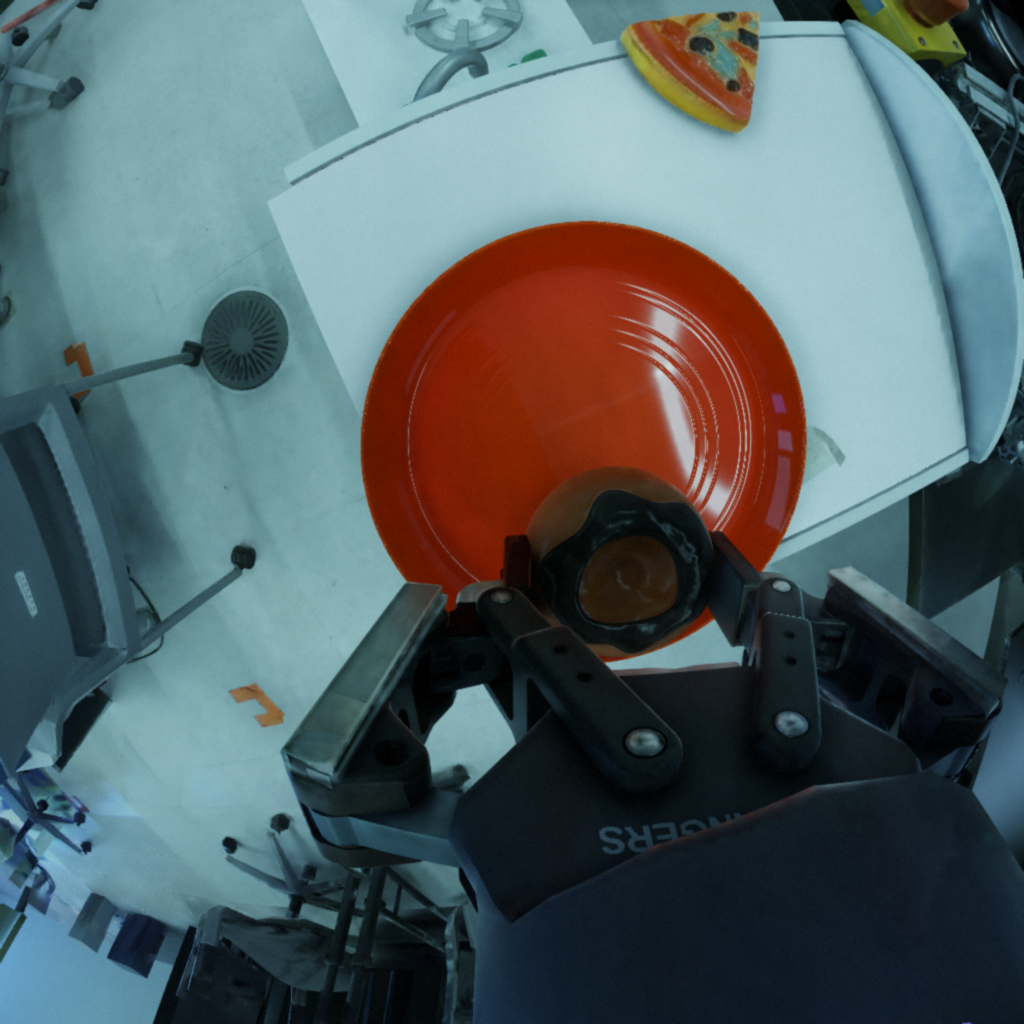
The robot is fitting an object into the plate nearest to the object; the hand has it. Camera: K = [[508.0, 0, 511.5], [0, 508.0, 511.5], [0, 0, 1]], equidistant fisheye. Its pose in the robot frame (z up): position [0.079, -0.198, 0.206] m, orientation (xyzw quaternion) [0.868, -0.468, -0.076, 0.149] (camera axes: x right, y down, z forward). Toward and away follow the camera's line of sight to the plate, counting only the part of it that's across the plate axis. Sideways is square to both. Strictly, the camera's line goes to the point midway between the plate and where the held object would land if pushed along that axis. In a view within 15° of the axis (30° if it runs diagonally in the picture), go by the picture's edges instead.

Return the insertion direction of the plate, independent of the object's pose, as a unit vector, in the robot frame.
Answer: [0.00, 0.00, -1.00]

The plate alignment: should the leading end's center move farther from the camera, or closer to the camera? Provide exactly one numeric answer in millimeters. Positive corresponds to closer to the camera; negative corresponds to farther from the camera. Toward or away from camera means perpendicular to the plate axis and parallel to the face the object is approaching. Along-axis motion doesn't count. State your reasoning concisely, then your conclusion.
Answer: Leading end at (612, 554), plate at (600, 462)
Gap along the axis ≈ 32.0 mm
Pushed straight in, it lands at (596, 521)
Its miss has a component of 49.2 px farther from the camera
Scale that way ≈ 2.44 px/mm
Offset = 49.2 / 2.44 = 20.2 mm
Final answer: 20.2

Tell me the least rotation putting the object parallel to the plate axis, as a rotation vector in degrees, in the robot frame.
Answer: [1, -3, 0]

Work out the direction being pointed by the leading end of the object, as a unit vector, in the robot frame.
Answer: [-0.06, -0.02, -1.00]

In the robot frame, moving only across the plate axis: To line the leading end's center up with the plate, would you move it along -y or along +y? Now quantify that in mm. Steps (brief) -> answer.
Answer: Move right ≈ 12.7 mm, along [0.91, -0.42, 0.00]
Move farther from the camera ≈ -20.2 mm, along [-0.42, -0.91, 0.00]
y: 12.7 × -0.42 + -20.2 × -0.91 = 13.0 mm
Final answer: 13.0 mm +y

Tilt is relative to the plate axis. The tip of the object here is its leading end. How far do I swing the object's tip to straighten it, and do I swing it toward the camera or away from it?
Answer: 3°, toward the camera

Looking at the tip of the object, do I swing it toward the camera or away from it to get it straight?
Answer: Toward

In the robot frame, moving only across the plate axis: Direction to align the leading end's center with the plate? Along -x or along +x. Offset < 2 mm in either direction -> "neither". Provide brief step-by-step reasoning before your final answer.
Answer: Move right ≈ 12.7 mm, along [0.91, -0.42, 0.00]
Move farther from the camera ≈ -20.2 mm, along [-0.42, -0.91, 0.00]
x: 12.7 × 0.91 + -20.2 × -0.42 = 20.0 mm
Final answer: +x

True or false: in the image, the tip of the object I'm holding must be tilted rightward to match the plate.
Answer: True
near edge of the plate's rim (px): (474, 255)
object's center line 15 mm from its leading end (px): (622, 571)
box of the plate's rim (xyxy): [369, 225, 802, 657]
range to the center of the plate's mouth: 19.4 cm
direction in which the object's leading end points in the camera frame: [-0.02, -0.27, 0.96]
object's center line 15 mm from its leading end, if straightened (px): (621, 574)
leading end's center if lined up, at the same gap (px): (618, 485)
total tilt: 4°
